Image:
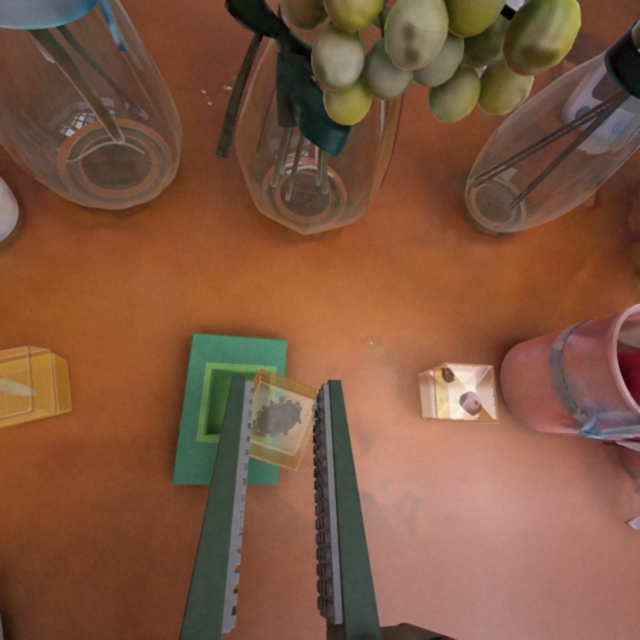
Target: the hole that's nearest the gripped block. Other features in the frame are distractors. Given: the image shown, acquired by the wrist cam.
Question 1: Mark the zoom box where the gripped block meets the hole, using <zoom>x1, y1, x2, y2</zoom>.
<zoom>130, 310, 370, 550</zoom>
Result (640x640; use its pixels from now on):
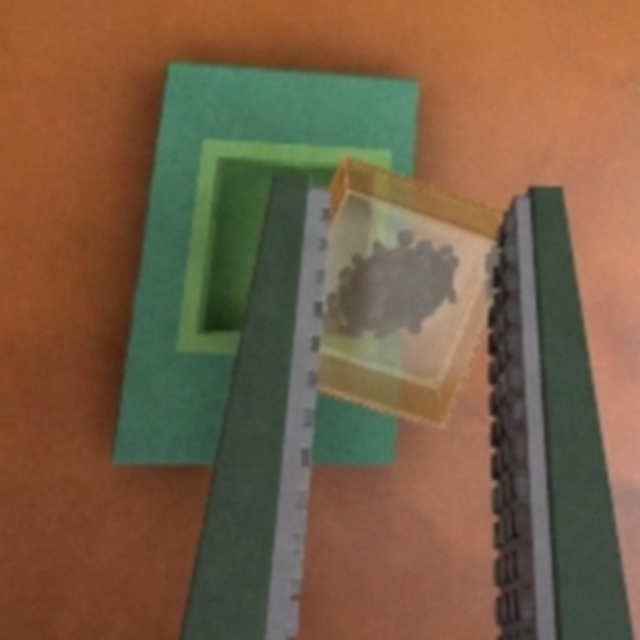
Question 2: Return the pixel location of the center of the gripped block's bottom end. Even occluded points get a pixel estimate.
[391, 273]
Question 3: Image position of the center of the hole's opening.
[289, 246]
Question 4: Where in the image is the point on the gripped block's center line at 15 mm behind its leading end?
[395, 309]
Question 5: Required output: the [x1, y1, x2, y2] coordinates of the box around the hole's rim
[195, 156, 375, 338]
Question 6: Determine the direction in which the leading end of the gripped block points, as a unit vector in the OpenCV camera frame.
[-0.16, -0.08, 0.98]
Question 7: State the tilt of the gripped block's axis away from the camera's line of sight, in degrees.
20°
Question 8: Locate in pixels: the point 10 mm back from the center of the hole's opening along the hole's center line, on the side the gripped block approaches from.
[286, 244]
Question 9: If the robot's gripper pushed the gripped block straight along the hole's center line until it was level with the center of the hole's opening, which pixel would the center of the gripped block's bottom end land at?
[383, 273]
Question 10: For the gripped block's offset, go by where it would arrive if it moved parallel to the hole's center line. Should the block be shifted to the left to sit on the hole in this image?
Yes
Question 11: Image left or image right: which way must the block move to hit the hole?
Image left
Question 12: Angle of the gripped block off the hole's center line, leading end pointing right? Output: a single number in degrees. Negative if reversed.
0
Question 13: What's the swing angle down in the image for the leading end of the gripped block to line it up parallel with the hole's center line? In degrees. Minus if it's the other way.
20
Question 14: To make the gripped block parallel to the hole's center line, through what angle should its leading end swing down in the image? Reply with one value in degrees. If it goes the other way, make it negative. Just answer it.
20
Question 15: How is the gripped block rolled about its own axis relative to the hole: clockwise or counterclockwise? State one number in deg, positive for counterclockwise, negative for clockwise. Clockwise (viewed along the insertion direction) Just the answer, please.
-17
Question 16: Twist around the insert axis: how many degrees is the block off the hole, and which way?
17°, clockwise
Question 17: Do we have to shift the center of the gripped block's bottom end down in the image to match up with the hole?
No
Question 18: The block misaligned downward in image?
Yes
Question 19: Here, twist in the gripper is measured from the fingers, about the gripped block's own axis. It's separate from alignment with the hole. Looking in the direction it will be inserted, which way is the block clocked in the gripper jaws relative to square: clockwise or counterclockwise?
Clockwise
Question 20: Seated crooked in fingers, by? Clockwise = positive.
+17°
